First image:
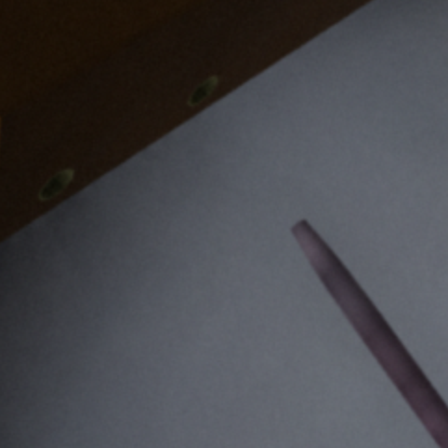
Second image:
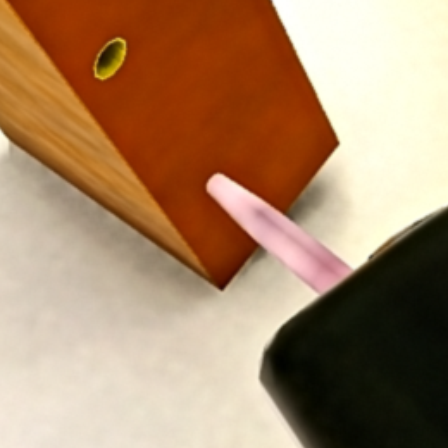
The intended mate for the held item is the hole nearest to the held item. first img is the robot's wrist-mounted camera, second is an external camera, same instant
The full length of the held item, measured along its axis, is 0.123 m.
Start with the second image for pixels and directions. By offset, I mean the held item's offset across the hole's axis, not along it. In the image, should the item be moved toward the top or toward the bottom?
Top

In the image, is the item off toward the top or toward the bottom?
Bottom

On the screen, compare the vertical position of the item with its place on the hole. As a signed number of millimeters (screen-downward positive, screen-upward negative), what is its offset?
+5.2 mm

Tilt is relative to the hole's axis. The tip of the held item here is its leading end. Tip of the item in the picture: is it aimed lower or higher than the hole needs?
higher

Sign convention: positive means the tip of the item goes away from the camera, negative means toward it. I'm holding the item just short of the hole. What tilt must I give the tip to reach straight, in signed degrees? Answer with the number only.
-9

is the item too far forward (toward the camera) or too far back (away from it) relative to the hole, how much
too far forward, 2.5 mm

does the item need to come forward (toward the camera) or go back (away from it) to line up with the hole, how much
back, 2.5 mm

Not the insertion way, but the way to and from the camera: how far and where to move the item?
2.5 mm farther from the camera
